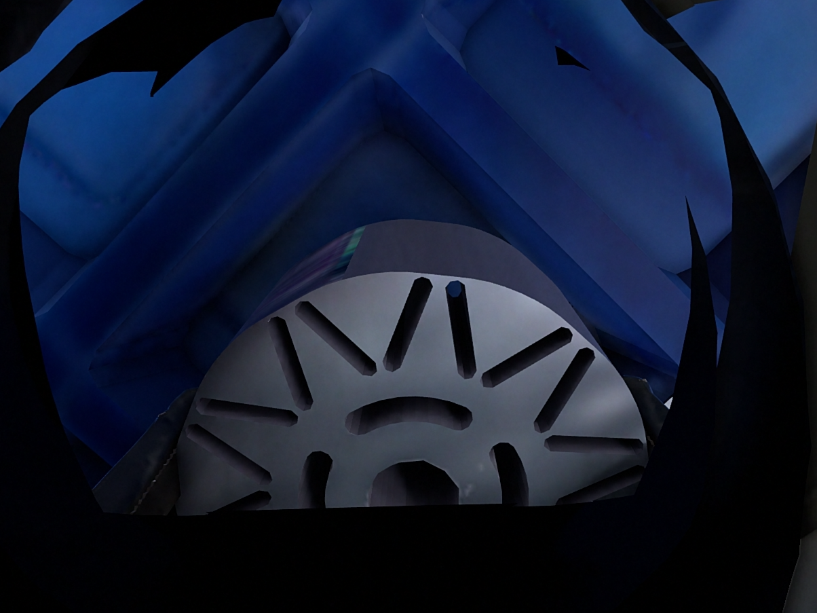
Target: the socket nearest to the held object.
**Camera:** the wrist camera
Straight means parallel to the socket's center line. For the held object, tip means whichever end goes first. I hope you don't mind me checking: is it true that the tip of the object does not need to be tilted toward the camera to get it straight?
Yes

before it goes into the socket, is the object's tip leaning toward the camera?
yes

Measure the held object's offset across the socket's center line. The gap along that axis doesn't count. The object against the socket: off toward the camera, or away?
toward the camera

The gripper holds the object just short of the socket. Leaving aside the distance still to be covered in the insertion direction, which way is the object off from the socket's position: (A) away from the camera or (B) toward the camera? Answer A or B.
B
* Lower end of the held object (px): [416, 388]
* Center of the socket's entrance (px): [388, 373]
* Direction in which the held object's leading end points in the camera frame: [-0.01, -0.28, 0.96]
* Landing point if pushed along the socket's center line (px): [416, 371]
